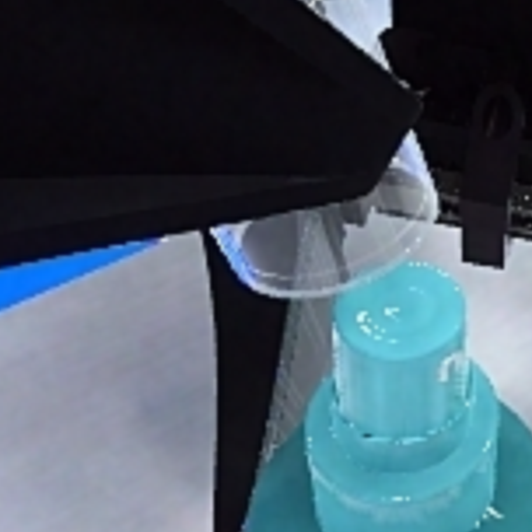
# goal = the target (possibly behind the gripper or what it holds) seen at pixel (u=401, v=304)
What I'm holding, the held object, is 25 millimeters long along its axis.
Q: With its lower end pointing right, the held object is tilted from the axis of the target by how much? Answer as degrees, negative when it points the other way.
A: +14
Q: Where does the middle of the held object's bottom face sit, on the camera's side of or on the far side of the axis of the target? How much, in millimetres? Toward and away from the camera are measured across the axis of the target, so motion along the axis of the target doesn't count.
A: 3 mm to the far side
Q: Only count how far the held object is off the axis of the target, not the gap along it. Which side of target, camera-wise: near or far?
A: Far.
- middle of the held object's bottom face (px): (337, 223)
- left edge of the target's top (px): (330, 313)
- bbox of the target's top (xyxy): [332, 258, 466, 357]
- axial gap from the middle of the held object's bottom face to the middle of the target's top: 10 mm
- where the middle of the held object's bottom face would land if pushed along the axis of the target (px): (347, 291)
